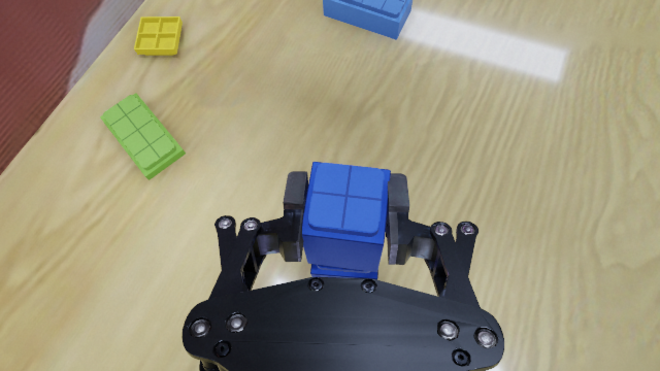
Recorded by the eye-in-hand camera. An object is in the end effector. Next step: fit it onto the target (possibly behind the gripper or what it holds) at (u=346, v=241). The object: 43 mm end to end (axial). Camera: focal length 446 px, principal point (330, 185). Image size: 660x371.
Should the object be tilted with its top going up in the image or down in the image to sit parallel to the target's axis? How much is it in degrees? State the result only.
down, 4 degrees
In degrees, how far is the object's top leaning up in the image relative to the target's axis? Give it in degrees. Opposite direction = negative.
4
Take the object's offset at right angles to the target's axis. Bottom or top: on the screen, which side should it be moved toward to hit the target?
bottom
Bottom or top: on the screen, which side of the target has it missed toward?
top
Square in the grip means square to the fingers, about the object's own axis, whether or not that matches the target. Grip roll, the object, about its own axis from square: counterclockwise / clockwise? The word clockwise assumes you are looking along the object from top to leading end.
clockwise
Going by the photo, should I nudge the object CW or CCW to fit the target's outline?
Nudge it 3° CCW.
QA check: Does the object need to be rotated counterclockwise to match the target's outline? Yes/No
Yes
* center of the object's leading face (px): (346, 234)
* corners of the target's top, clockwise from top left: (320, 211), (376, 215), (373, 272), (314, 267)
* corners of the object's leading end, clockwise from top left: (317, 199), (384, 207), (377, 272), (307, 263)
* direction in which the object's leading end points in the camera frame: [0.03, 0.43, 0.90]
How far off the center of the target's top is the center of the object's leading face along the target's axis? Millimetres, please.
Unclear when looking along the axis: about 0 to 9 mm. A look from the side would help.
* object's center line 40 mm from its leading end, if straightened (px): (346, 206)
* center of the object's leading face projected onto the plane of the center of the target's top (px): (346, 236)
